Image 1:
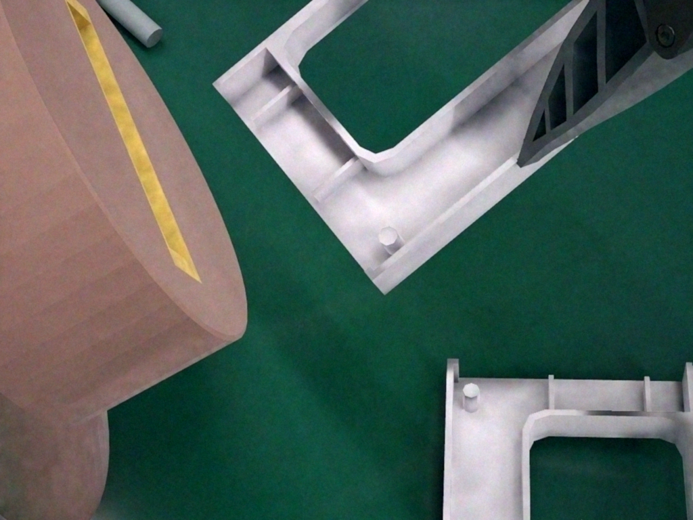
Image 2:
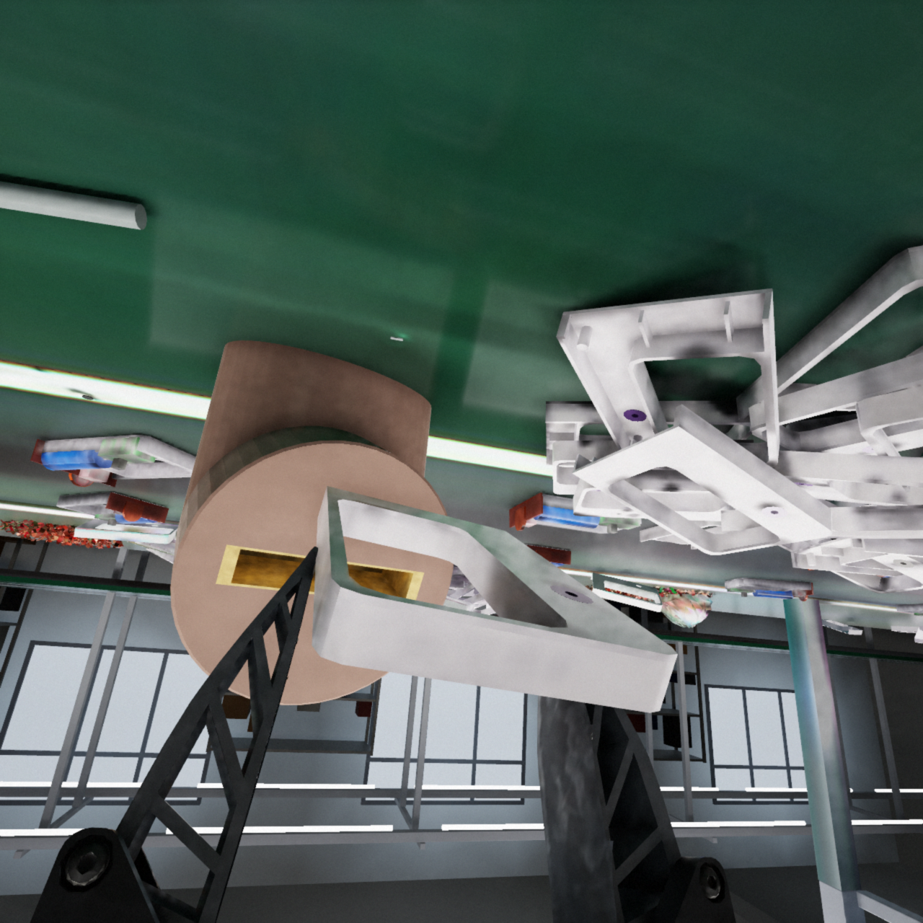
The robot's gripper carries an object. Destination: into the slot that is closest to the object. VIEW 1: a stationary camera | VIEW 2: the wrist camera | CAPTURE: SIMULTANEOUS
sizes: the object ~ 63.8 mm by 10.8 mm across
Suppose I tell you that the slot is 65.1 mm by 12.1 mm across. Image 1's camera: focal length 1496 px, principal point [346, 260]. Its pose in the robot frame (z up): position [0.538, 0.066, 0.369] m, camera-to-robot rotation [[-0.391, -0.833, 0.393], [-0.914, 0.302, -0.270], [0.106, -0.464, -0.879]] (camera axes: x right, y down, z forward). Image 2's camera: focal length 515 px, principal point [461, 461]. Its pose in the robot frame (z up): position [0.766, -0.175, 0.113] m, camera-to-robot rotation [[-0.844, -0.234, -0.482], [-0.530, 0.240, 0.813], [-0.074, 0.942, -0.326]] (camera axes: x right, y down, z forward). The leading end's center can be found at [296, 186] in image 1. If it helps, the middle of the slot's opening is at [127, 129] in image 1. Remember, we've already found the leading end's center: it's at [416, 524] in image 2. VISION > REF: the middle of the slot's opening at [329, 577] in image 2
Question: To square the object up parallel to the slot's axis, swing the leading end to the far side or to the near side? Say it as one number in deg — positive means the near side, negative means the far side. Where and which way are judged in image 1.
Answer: -8
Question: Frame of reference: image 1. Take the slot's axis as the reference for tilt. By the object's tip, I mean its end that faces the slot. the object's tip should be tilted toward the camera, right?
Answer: no
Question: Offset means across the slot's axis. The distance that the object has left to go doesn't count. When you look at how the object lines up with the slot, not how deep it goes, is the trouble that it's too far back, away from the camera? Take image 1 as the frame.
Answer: Yes
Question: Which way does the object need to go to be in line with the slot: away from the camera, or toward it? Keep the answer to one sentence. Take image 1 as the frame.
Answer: It needs to go toward the camera.
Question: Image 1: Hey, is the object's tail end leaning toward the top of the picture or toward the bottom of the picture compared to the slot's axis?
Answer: Up
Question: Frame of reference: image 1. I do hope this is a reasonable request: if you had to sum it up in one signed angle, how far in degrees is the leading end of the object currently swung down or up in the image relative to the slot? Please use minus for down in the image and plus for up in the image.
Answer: -10°
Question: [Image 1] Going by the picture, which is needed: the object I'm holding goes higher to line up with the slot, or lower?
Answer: higher
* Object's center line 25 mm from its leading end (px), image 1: [381, 116]
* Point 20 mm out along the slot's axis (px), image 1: [208, 83]
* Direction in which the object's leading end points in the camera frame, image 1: [-0.77, 0.64, 0.02]
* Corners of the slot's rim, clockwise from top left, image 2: [240, 549], [413, 573], [404, 601], [230, 583]
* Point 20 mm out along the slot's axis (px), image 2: [343, 601]
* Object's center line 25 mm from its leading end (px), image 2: [431, 544]
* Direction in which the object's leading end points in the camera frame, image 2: [-0.26, -0.11, 0.96]
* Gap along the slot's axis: 22.9 mm
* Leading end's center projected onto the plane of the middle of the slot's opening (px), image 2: [393, 506]
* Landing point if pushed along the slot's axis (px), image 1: [209, 235]
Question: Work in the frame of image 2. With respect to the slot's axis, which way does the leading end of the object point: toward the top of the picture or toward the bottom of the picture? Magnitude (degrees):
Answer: 6° down
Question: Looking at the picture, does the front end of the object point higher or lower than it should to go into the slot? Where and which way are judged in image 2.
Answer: lower
